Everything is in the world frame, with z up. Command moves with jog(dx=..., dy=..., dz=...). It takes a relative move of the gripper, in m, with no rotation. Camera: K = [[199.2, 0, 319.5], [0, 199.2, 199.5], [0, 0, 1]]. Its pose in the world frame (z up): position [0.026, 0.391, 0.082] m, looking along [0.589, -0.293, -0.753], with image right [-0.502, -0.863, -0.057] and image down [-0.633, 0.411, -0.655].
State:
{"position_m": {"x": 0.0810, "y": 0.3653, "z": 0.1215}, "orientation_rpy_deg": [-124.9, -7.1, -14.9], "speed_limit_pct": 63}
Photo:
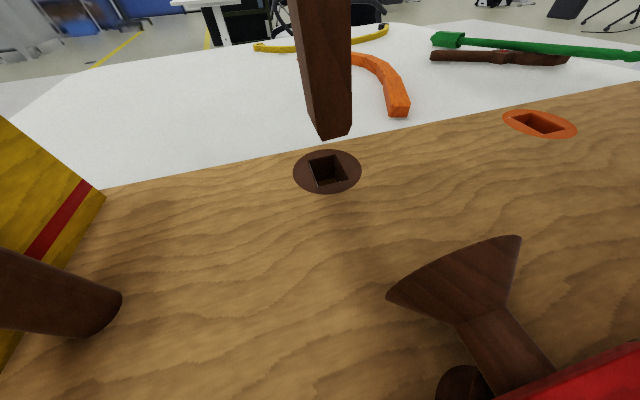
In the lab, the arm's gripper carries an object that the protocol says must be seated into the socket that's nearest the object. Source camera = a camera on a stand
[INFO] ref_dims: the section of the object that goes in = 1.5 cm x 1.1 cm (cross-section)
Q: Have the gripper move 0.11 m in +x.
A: jog(dx=0.1100, dy=0.0000, dz=0.0000)
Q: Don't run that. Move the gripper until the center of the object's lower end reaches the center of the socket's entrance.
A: jog(dx=0.0006, dy=0.0014, dz=-0.0173)
